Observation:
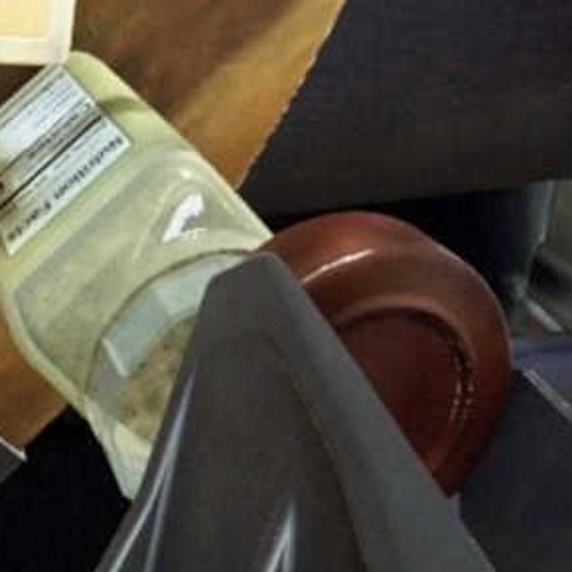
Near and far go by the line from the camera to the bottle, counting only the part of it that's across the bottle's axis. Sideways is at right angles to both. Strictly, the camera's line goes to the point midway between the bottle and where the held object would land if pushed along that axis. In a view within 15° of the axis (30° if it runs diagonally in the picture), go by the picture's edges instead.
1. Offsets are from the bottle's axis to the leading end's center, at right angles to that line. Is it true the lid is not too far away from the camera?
Yes
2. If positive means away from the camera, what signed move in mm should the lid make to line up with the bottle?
+1.0 mm
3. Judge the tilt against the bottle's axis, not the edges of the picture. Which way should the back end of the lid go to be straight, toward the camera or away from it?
Away from the camera, by 4°.
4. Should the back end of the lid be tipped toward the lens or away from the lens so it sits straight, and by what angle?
Away from the lens, 4°
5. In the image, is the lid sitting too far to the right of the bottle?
Yes
